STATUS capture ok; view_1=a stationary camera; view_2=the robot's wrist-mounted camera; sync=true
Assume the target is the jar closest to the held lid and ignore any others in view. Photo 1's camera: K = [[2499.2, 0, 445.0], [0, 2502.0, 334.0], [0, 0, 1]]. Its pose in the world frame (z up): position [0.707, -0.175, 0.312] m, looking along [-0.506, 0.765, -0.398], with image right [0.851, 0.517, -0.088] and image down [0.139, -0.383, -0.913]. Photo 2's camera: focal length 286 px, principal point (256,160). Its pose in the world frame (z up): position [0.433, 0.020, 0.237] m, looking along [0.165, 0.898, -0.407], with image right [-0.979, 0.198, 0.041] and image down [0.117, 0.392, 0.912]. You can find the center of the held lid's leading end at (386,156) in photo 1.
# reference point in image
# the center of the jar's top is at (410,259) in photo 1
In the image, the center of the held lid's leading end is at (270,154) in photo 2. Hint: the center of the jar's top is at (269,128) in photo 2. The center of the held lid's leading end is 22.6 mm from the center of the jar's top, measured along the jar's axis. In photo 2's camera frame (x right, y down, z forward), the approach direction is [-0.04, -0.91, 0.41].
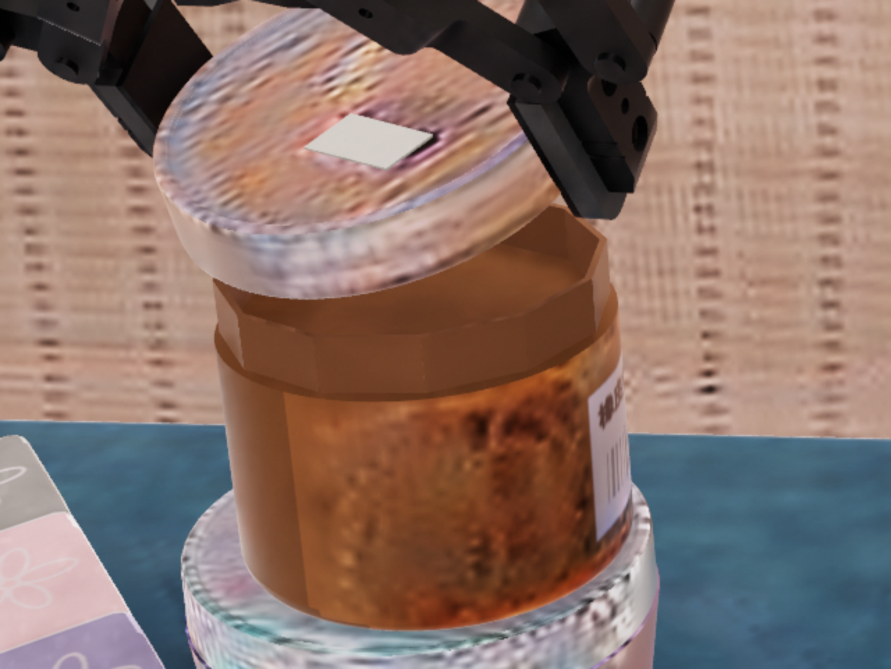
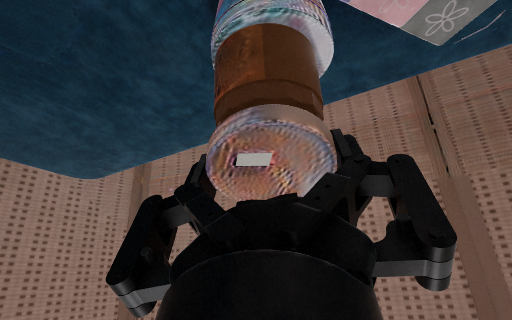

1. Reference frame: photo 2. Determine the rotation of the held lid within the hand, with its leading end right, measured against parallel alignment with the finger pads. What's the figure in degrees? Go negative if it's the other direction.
0
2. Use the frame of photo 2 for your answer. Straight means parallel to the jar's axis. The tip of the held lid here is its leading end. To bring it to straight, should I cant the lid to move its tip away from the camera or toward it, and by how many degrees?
Tip toward the camera, 18°
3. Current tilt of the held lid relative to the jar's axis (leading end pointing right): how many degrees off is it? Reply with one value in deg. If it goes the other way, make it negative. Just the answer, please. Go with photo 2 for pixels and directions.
0
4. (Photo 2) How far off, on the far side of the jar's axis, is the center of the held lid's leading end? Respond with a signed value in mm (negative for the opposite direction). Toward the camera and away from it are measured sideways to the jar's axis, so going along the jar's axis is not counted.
-4
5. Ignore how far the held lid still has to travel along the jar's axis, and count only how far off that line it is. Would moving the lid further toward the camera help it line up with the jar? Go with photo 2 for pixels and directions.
No
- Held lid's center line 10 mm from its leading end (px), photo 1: (371,114)
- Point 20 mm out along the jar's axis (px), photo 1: (400,162)
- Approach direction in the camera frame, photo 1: [0.09, 0.91, 0.40]
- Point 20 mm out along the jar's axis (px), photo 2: (271,154)
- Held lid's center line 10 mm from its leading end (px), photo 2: (271,166)
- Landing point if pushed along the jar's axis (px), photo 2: (268,125)
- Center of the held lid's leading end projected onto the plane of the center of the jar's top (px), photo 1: (397,267)
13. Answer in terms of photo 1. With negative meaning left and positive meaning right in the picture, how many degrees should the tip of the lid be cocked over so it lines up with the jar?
-12°
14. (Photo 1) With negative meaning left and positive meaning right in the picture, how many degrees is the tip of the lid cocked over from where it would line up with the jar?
12°
